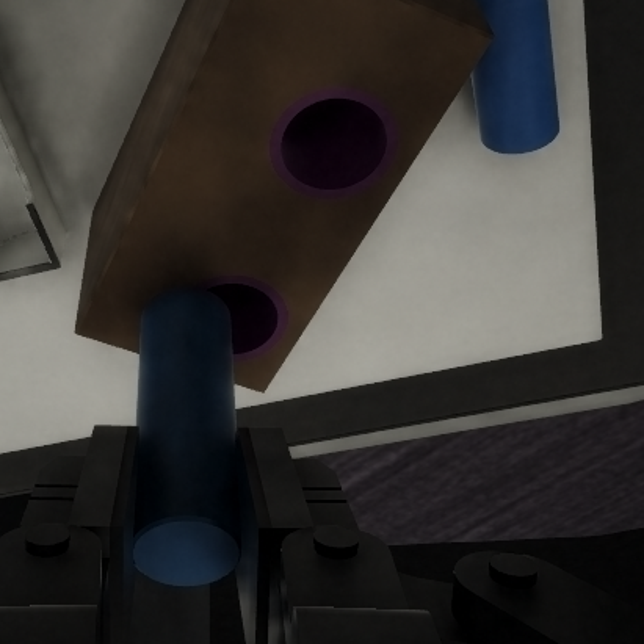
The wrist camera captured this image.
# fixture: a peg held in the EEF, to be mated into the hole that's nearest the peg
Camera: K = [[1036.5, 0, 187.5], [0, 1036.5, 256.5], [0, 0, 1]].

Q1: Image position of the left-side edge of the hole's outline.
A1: (184, 320)
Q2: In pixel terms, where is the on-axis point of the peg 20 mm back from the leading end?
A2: (186, 400)
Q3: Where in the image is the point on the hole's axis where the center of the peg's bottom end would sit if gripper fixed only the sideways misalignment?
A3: (231, 327)
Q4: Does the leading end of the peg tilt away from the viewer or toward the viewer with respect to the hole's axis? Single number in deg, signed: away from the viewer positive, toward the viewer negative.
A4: -1
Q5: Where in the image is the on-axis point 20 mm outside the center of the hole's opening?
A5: (234, 398)
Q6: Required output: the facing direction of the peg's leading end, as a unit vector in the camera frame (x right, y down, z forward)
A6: [-0.01, -0.61, 0.79]
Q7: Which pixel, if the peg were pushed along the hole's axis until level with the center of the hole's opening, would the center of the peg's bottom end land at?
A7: (186, 311)
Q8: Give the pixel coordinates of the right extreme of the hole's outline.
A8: (278, 319)
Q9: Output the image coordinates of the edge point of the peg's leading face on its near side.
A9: (185, 284)
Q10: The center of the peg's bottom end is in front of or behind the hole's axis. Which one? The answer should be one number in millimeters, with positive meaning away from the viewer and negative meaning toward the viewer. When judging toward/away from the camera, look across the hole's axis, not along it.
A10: -2
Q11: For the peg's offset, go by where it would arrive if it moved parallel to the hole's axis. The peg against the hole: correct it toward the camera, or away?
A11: away
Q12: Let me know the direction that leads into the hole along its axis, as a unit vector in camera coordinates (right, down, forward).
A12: [0.01, -0.60, 0.80]
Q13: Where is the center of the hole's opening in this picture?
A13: (231, 319)
